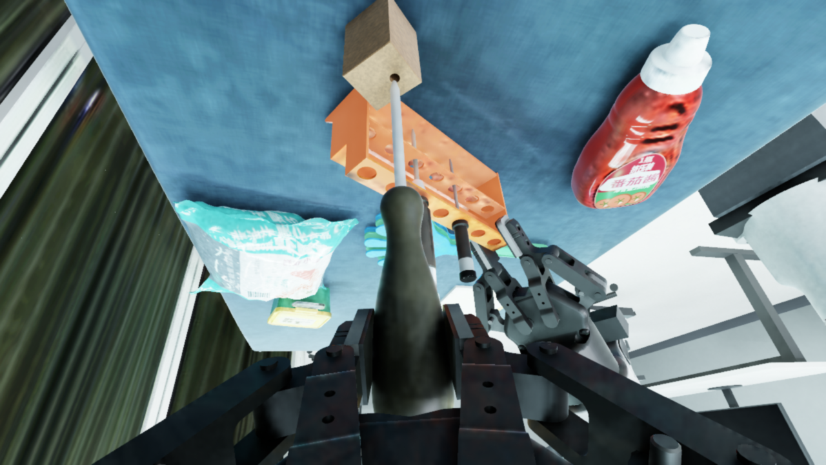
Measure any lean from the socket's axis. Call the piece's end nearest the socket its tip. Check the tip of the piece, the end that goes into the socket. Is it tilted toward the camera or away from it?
Toward the camera
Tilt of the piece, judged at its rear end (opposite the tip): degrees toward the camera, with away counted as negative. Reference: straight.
-5°
